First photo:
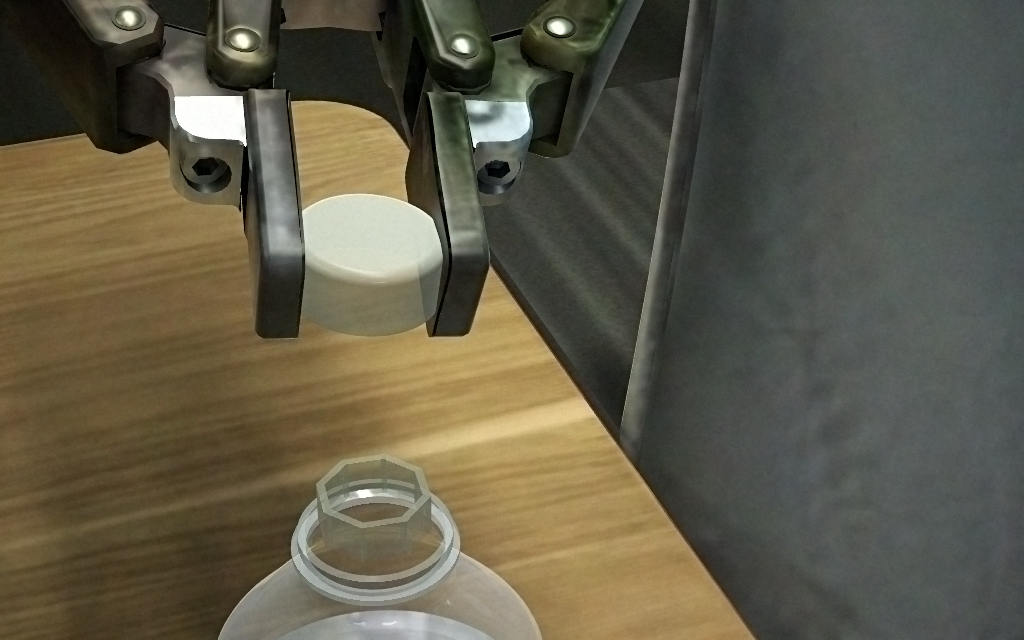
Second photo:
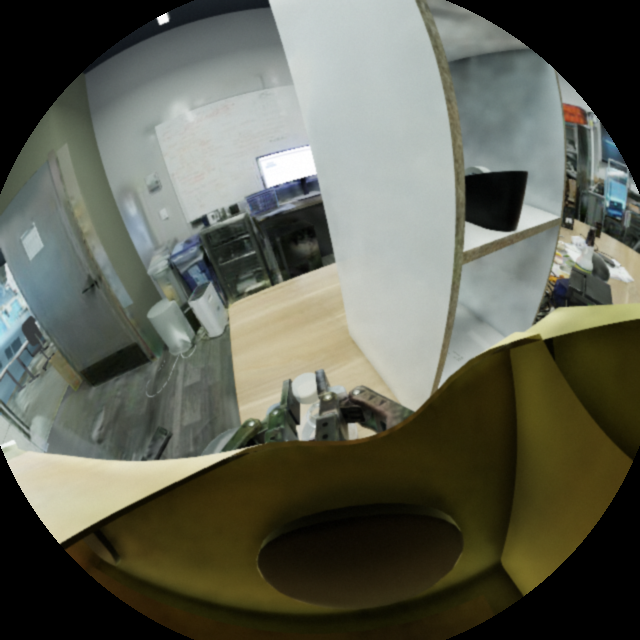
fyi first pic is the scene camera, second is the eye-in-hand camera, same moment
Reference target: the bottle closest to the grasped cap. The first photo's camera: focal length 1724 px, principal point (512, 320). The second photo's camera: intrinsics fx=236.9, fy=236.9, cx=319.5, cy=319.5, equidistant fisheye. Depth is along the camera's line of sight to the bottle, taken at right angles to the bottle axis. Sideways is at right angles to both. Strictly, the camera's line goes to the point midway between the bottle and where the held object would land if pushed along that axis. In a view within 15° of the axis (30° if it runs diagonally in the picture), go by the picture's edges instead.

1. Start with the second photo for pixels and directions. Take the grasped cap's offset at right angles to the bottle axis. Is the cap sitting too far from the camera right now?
No
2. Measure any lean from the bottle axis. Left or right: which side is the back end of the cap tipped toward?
Left
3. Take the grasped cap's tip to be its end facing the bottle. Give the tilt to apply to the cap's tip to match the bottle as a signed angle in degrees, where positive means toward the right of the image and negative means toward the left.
-5°
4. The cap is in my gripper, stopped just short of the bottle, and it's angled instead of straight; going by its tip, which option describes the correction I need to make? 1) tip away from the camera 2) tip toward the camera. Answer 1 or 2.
1
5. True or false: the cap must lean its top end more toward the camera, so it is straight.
True
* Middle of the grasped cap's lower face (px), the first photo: (363, 290)
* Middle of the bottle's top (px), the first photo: (373, 489)
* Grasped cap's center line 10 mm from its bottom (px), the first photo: (368, 239)
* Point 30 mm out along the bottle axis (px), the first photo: (369, 348)
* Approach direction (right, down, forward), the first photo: [-0.02, 0.83, 0.56]
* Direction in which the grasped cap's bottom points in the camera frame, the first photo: [-0.12, 0.81, 0.58]
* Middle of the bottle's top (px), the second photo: (318, 409)
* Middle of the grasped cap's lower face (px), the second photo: (309, 391)
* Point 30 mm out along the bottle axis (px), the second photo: (310, 392)
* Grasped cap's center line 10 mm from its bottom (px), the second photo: (305, 384)
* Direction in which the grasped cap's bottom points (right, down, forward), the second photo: [0.31, 0.76, 0.57]
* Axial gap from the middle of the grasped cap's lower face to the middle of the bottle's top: 38.5 mm
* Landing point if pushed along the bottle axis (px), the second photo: (319, 413)
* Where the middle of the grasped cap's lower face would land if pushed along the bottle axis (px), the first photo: (369, 473)
